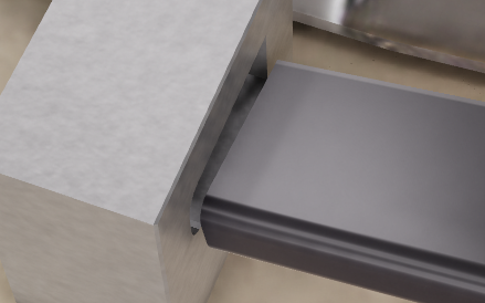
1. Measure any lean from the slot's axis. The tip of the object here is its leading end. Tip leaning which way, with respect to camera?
Away from the camera.
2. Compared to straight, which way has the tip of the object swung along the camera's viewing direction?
Away from the camera
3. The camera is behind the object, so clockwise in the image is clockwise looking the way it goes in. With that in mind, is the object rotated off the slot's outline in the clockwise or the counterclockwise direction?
It's rotated off in the clockwise direction.
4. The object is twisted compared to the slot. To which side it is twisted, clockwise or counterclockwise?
Clockwise
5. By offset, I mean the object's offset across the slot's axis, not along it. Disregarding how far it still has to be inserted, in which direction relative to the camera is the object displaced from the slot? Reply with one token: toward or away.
away
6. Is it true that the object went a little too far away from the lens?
Yes
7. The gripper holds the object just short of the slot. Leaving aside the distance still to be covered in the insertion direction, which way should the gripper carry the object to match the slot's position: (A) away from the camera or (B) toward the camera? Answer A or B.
B
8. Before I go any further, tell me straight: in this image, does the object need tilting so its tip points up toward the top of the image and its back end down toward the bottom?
Yes
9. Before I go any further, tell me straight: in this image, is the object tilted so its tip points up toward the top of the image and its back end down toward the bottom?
No
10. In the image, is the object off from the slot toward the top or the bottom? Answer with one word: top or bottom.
bottom
